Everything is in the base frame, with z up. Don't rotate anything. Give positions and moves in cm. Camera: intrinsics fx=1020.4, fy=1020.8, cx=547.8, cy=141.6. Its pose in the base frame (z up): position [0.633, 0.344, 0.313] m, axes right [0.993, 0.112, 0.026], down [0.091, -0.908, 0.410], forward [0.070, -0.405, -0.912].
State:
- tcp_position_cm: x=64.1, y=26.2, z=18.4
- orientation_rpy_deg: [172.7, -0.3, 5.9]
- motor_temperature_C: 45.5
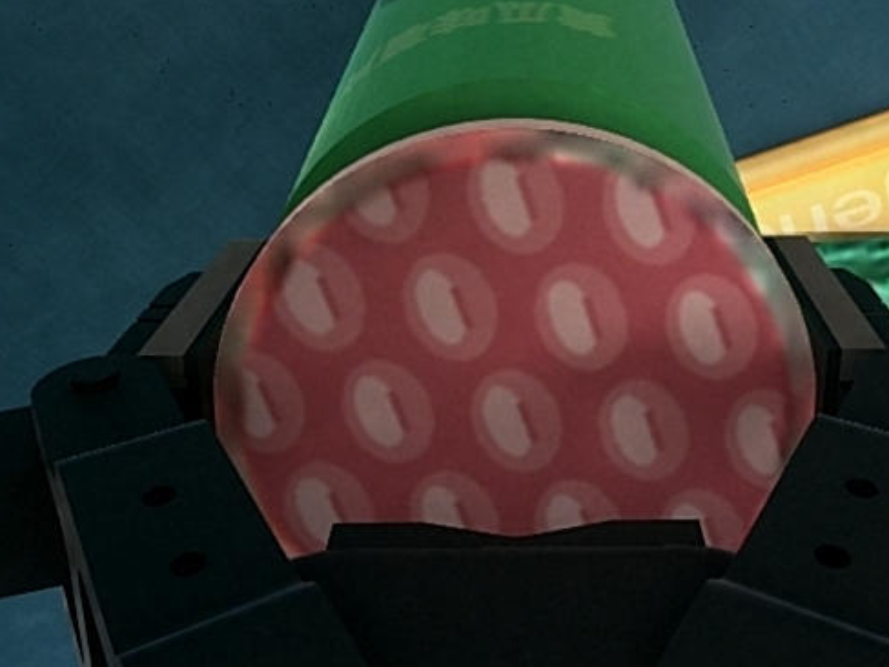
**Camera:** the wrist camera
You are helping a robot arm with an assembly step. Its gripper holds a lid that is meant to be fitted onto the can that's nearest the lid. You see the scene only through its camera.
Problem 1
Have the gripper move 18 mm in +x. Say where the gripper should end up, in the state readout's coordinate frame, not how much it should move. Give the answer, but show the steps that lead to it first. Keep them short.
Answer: Now at x=64.1, y=26.2, z=18.4
Move by x=1.8, y=0.0, z=0.0
x: 64.1 + 1.8 = 65.9
y: 26.2 + 0.0 = 26.2
z: 18.4 + 0.0 = 18.4
Answer: x=65.9, y=26.2, z=18.4
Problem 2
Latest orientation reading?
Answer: [172.7, -0.3, 5.9]
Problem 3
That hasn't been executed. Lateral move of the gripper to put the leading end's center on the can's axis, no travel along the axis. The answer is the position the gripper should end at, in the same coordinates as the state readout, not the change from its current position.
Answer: x=64.1, y=26.3, z=18.4
